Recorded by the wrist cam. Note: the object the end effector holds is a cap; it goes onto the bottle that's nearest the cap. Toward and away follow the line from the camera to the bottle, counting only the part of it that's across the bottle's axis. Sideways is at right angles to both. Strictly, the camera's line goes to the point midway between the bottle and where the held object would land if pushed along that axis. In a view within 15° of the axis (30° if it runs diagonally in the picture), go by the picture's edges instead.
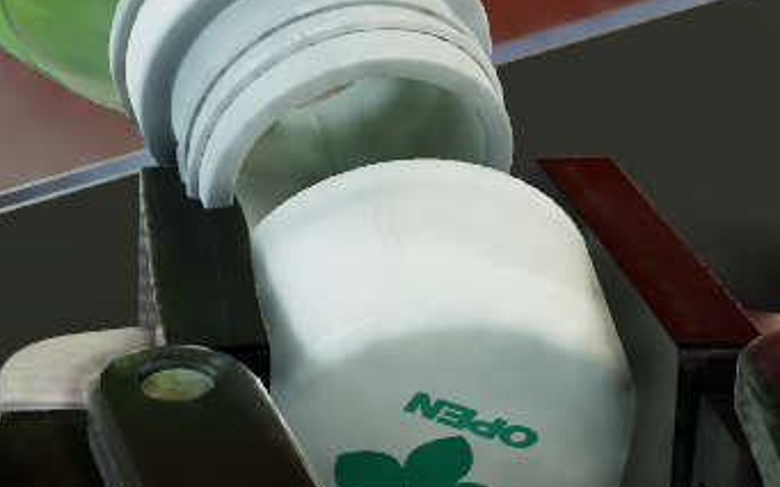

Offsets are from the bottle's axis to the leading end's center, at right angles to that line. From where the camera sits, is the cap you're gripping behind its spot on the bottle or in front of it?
Behind
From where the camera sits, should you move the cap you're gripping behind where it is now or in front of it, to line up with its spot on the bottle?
In front
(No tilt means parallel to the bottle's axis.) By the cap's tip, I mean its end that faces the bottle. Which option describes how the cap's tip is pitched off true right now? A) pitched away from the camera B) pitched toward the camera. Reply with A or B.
A
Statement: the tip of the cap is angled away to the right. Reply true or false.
true
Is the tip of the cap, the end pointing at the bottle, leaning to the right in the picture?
Yes
